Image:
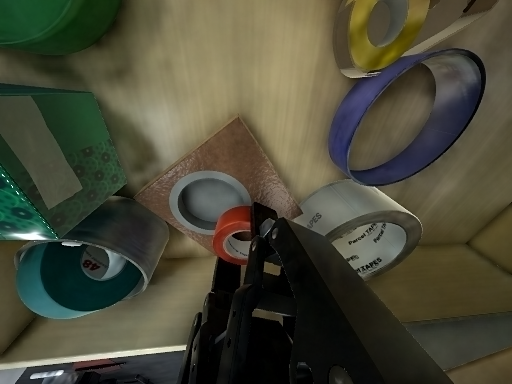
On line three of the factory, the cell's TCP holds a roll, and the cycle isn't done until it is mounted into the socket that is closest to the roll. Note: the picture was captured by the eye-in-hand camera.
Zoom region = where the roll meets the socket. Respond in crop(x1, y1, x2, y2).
crop(130, 150, 310, 330)
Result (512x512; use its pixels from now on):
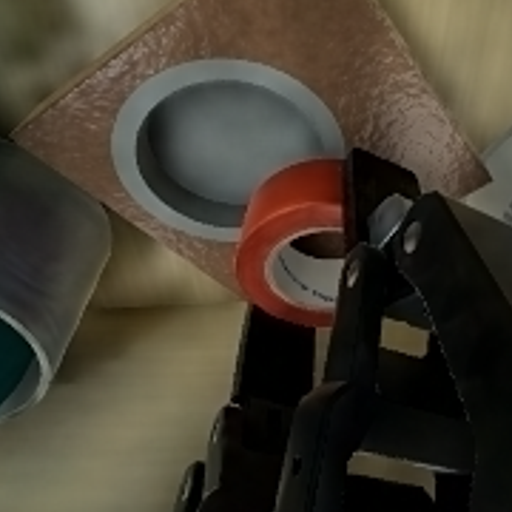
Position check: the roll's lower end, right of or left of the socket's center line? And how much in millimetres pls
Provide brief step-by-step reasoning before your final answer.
Leading end at (330, 224), socket at (233, 162)
Gap along the axis ≈ 4.8 mm
Pushed straight in, it lands at (329, 213)
Its miss has a component of 97.8 px right
Scale that way ≈ 3.23 px/mm
Offset = 97.8 / 3.23 = 30.3 mm
Answer: 30.3 mm right
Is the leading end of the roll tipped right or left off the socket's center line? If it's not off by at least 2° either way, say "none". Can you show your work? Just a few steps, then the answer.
Leading end at (330, 224)
10 mm back along its center line: (329, 248)
If it were straight, that would be at (331, 248)
The difference has a component of 2.4 px left
At about 3.29 px/mm, that's 2.4 / 3.29 = 0.7 mm
Its rear end leans asin(0.7 / 10) = 4° that way, so its leading end points right
Answer: right
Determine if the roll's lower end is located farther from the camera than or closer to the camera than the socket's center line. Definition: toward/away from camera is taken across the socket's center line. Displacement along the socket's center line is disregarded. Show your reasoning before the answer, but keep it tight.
Leading end at (330, 224), socket at (233, 162)
Gap along the axis ≈ 4.8 mm
Pushed straight in, it lands at (329, 213)
Its miss has a component of 49.3 px farther from the camera
Scale that way ≈ 2.44 px/mm
Offset = 49.3 / 2.44 = 20.2 mm
Answer: farther
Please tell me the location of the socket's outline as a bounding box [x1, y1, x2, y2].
[135, 80, 324, 228]
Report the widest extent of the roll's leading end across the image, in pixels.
166
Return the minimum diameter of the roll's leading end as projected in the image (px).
121
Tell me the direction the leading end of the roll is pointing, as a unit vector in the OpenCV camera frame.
[-0.03, -0.53, 0.85]
